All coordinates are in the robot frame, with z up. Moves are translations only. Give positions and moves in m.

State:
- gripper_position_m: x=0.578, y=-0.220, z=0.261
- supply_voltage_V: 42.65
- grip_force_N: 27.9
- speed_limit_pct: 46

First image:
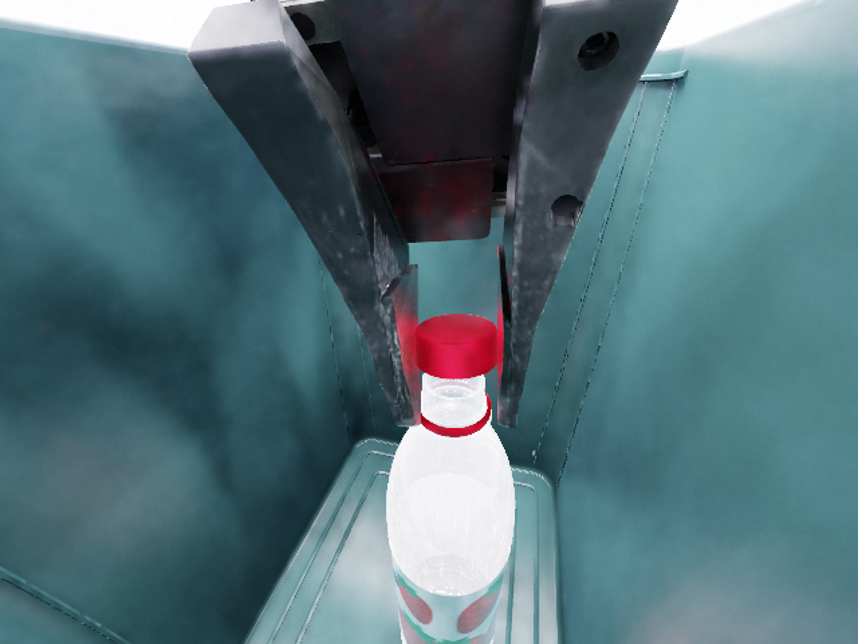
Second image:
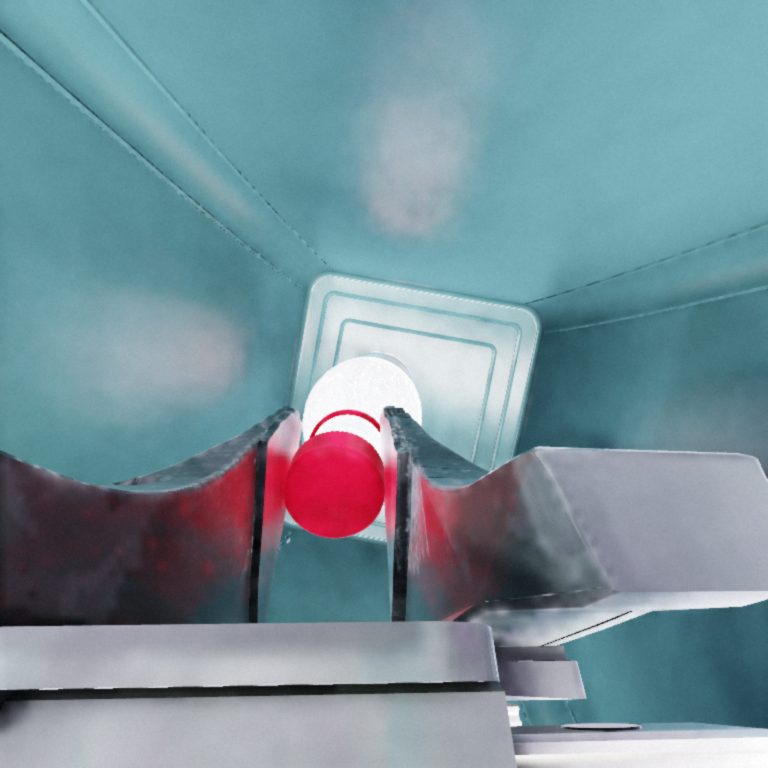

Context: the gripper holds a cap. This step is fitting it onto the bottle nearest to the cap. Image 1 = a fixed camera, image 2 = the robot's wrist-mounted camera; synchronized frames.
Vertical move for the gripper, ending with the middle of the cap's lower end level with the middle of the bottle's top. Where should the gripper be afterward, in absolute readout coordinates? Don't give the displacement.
x=0.578, y=-0.220, z=0.253
